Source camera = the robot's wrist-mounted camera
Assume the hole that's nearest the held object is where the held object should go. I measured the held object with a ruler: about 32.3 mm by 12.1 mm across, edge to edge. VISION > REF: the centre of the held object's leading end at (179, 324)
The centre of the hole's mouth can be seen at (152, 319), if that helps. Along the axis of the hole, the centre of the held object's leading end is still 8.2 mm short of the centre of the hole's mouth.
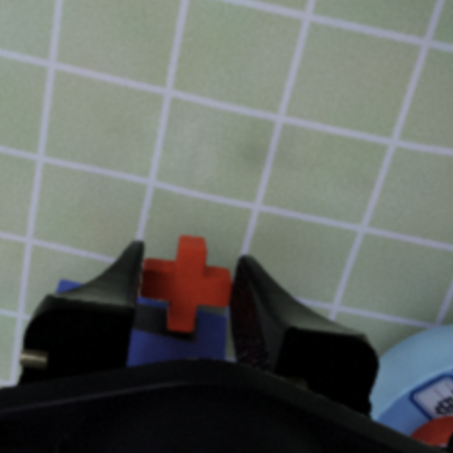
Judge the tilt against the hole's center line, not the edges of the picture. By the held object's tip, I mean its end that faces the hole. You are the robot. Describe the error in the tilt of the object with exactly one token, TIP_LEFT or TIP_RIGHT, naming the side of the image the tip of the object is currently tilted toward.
TIP_RIGHT
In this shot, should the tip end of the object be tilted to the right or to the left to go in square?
It should be tilted to the left.
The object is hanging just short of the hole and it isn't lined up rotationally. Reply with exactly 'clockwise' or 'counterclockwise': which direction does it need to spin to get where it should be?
clockwise
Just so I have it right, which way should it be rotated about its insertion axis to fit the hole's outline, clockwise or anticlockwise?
Clockwise
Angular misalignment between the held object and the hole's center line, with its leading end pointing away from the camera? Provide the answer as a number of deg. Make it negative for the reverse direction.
-19
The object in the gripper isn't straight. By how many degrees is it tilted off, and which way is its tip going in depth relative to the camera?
19°, tip toward the camera
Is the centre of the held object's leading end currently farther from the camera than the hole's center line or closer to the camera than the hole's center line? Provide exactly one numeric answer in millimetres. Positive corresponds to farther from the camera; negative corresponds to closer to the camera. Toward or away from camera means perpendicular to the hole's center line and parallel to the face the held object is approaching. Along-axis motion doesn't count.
-6
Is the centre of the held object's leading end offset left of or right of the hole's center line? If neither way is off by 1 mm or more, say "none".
right
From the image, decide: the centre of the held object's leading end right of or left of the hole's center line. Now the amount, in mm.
10 mm right
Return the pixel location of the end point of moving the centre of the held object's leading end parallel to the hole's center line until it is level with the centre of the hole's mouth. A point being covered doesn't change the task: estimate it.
(174, 338)
